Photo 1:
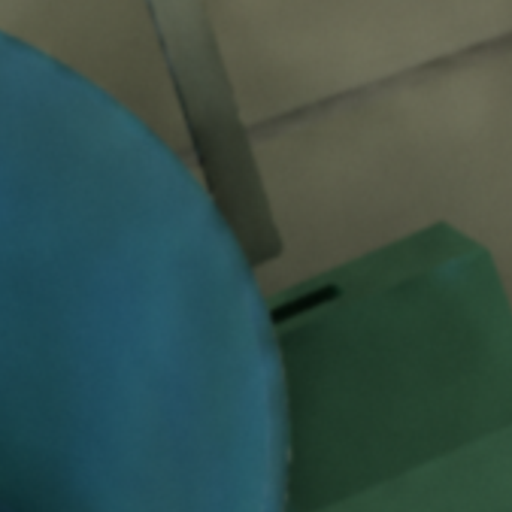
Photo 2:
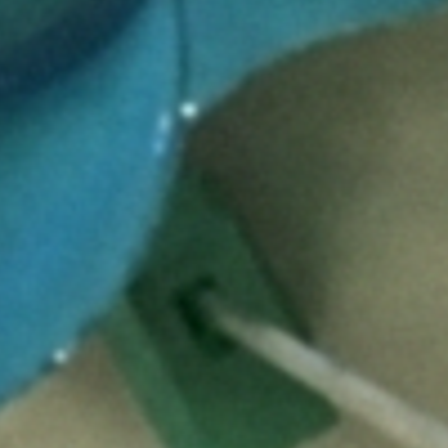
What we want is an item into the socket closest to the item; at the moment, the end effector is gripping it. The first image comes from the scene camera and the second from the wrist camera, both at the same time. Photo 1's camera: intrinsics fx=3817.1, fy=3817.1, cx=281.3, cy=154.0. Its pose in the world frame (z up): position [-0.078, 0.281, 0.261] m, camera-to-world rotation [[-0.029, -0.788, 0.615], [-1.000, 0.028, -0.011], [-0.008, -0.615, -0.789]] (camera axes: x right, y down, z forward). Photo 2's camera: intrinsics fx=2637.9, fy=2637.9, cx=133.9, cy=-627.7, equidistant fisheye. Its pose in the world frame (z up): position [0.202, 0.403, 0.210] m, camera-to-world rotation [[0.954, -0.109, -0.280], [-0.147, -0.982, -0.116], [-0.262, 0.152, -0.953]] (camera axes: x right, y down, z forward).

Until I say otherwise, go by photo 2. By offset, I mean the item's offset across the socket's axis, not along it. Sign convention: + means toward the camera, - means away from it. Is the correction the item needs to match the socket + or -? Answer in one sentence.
The correction is -.
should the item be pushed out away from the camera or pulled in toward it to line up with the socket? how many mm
pushed out away from the camera, 1.5 mm
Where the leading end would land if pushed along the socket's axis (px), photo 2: (196, 307)
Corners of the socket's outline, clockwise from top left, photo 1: (247, 320), (333, 282), (346, 293), (259, 331)
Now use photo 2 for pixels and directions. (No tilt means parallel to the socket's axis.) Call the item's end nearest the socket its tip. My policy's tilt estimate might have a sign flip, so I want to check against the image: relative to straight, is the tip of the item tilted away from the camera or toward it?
The tip is tilted away from the camera.
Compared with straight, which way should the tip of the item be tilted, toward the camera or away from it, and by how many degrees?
Toward the camera, 4.5°
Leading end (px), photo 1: (260, 261)
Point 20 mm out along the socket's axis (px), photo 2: (281, 330)
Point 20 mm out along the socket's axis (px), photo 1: (218, 107)
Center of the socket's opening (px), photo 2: (209, 318)
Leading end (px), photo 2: (215, 310)
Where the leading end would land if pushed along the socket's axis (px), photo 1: (281, 315)
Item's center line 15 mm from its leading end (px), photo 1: (213, 113)
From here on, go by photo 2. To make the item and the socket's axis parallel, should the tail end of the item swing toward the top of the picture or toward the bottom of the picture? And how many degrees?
7.0° up
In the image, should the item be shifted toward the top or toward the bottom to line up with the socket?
Toward the bottom
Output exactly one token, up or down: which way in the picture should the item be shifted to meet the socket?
down
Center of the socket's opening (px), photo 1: (296, 306)
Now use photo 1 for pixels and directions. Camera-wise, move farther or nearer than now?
Farther
